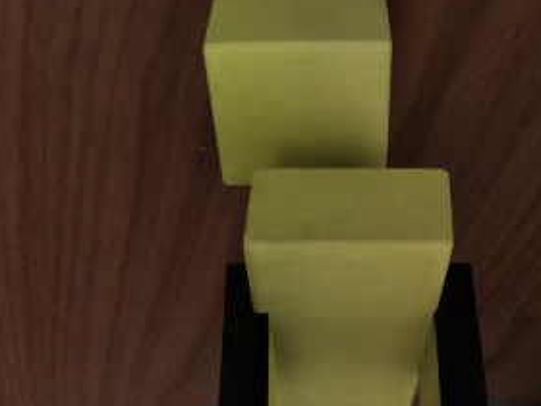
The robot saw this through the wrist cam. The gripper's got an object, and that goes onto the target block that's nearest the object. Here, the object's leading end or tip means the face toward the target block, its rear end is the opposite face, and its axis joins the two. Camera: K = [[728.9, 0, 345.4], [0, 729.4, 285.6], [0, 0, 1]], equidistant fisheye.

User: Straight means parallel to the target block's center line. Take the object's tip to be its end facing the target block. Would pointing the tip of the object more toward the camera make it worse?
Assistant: Yes
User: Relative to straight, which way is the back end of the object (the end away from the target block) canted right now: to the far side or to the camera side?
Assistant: Far side
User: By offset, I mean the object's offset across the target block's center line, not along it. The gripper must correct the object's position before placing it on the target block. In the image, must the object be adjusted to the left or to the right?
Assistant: To the left
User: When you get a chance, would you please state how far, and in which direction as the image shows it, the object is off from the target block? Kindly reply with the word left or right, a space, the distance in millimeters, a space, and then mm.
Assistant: right 7.3 mm
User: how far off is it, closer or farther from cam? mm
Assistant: farther, 28.2 mm
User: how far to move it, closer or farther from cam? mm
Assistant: closer, 28.2 mm
